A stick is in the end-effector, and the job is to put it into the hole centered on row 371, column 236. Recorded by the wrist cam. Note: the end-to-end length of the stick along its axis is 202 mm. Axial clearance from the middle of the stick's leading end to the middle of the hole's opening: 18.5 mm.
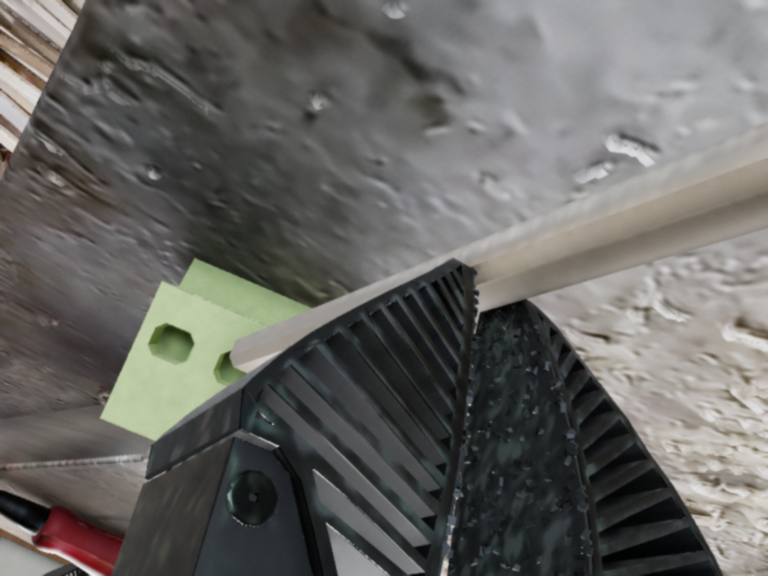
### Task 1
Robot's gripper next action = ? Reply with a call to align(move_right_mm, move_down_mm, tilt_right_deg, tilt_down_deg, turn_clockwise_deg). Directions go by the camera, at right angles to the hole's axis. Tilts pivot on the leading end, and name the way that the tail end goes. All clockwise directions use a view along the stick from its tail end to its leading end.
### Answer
align(-5.0, 4.5, -24, 9, 0)
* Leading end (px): [250, 356]
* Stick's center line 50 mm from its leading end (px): [339, 325]
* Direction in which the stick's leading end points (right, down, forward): [-0.50, 0.20, 0.85]
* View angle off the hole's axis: 5°
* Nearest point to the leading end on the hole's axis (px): [230, 374]
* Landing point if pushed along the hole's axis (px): [254, 354]
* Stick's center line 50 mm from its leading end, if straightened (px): [234, 363]
